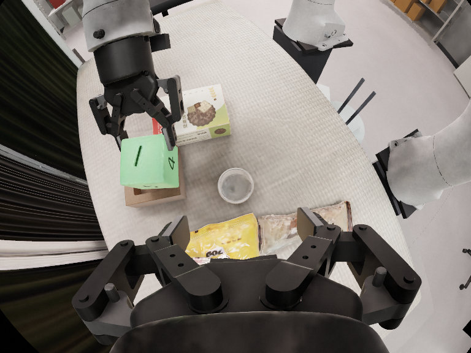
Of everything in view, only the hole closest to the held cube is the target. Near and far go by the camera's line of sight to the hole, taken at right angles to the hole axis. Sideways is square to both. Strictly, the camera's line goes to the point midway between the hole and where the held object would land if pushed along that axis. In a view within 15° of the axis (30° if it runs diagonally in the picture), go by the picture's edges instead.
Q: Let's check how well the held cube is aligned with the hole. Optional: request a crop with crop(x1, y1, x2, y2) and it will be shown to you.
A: crop(110, 110, 240, 240)
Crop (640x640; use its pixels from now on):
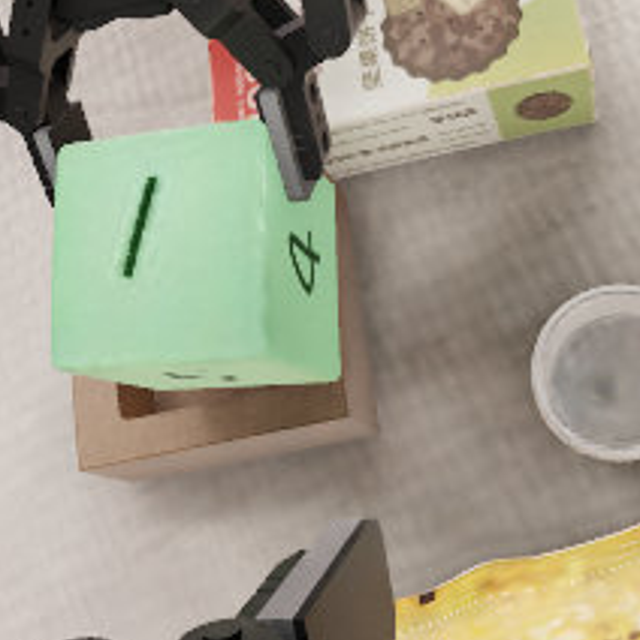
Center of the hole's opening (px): [191, 314]
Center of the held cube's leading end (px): [242, 287]
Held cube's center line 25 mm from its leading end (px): [213, 273]
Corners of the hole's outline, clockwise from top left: [105, 250], [271, 206], [291, 385], [116, 422]
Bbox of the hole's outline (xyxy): [105, 206, 291, 422]
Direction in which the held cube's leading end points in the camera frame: [0.03, 0.14, 0.99]
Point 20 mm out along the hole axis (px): [168, 300]
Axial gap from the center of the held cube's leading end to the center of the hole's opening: 0.0229 m
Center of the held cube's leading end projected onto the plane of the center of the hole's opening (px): [266, 304]
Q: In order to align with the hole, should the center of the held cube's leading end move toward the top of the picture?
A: No
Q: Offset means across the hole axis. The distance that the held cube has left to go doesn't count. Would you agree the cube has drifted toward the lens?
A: Yes
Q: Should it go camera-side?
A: No.
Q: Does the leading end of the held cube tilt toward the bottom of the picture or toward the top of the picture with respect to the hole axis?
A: Up
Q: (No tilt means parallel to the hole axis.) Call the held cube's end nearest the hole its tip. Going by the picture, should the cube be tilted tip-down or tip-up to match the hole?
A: tip-down
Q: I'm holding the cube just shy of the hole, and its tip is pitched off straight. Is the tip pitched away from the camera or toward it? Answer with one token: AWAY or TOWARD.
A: AWAY
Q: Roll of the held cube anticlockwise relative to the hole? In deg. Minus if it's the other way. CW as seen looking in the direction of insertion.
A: -9
